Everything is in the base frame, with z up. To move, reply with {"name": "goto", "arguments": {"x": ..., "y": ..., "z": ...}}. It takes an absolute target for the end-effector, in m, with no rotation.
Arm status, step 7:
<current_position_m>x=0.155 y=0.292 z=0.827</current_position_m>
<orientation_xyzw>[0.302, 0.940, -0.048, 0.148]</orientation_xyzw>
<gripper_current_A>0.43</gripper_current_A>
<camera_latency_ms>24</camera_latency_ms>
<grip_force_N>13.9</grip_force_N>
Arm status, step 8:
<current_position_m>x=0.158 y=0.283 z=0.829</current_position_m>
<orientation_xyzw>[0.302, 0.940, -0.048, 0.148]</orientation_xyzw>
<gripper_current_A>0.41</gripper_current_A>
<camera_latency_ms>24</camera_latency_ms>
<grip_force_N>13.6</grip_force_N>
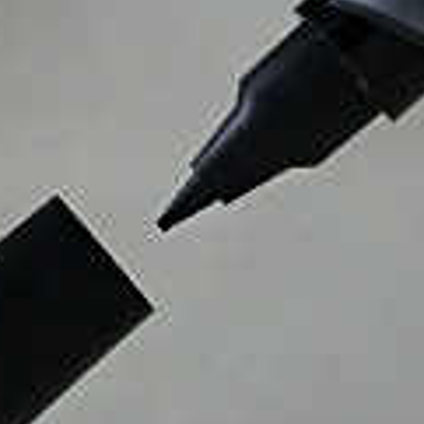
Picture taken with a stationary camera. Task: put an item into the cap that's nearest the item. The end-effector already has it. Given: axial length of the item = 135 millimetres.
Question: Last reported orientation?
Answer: [0.302, 0.940, -0.048, 0.148]
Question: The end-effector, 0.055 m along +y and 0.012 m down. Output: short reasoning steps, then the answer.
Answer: Now at x=0.158 y=0.283 z=0.829
Move by x=0.000 y=0.055 z=-0.012
x: 0.158 + 0.000 = 0.158
y: 0.283 + 0.055 = 0.338
z: 0.829 - 0.012 = 0.817
So: {"name": "goto", "arguments": {"x": 0.158, "y": 0.338, "z": 0.817}}
